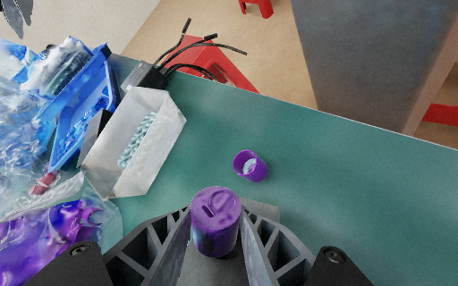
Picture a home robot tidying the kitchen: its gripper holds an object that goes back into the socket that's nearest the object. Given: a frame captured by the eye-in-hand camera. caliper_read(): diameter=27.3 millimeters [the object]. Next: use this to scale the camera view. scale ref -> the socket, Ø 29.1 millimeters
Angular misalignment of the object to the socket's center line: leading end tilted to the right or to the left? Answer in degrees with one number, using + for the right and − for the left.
-9
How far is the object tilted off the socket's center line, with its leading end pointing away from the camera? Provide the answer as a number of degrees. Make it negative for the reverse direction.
12
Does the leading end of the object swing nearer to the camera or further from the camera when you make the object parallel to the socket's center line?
nearer
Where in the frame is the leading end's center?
[215, 234]
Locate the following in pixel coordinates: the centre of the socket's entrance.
[226, 237]
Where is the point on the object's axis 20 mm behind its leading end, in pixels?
[215, 216]
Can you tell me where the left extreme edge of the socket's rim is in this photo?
[204, 244]
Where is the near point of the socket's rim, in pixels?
[232, 258]
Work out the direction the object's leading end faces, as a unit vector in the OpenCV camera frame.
[-0.06, 0.82, 0.57]
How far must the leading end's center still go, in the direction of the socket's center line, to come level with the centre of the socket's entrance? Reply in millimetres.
3.9 mm
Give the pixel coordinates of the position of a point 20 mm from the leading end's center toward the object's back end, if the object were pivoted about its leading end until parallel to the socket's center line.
[209, 211]
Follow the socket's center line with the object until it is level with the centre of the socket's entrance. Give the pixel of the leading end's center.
[216, 239]
